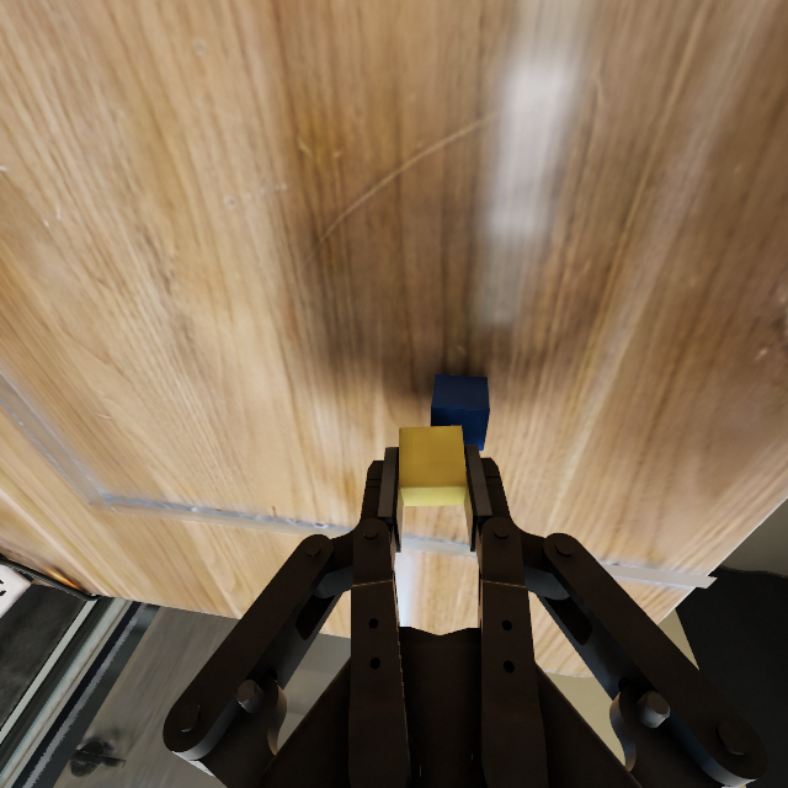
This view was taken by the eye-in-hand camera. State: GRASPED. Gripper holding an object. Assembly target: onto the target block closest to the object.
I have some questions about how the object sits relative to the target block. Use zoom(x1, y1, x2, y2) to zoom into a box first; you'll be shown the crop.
zoom(360, 360, 530, 530)
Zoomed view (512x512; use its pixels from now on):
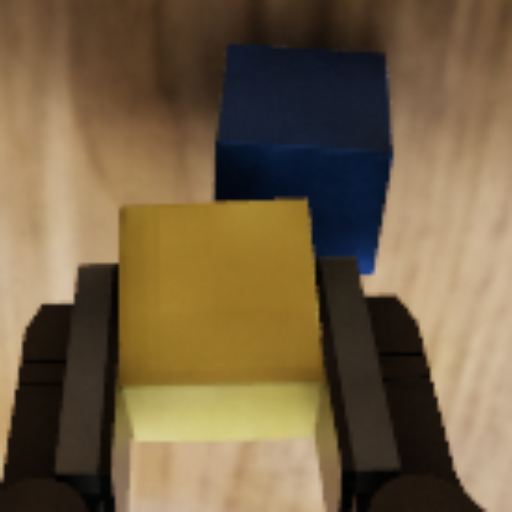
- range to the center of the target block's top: 17.4 cm
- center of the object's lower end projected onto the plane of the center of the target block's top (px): x=217, y=209
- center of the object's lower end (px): x=214, y=240
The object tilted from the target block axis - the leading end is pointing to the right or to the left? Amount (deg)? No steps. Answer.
left, 7°
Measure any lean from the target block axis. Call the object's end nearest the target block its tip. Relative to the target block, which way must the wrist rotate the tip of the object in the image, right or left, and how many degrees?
Right, 7 degrees
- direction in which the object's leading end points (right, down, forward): [0.01, -0.85, 0.53]
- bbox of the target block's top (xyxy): [209, 141, 395, 279]
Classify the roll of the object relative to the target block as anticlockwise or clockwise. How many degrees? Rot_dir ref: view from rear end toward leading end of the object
anticlockwise, 2°
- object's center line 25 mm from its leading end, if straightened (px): x=199, y=377
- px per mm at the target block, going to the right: 6.8
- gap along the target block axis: 6.7 mm
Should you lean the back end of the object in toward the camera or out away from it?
toward
